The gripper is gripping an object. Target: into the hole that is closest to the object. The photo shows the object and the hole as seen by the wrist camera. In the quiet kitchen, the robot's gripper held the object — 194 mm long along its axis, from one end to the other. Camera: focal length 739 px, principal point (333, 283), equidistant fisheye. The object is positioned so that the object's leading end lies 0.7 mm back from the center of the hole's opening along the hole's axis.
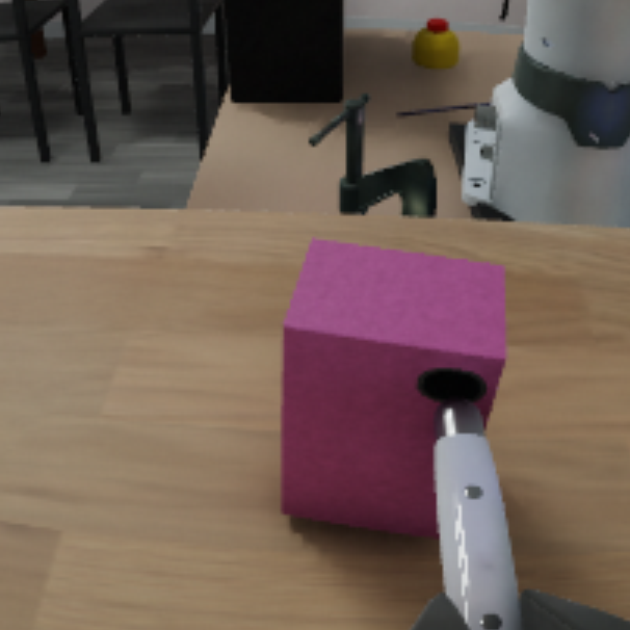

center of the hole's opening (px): (451, 386)
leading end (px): (454, 401)
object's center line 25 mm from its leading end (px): (466, 477)
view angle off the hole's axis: 45°
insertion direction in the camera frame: [0.16, -0.60, 0.78]
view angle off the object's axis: 46°
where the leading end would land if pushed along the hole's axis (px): (454, 399)
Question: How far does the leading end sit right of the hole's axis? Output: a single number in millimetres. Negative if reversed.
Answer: 1
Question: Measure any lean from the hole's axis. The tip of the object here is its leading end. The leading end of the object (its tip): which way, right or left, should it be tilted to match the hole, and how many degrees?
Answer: Right, 9°
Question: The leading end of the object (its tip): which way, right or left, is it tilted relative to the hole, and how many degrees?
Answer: Left, 9°
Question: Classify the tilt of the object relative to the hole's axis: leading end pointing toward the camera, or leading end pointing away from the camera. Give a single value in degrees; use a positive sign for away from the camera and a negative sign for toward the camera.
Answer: 1
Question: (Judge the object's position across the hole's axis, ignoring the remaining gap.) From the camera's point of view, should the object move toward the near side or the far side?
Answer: Toward the near side.
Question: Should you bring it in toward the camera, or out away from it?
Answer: In toward the camera
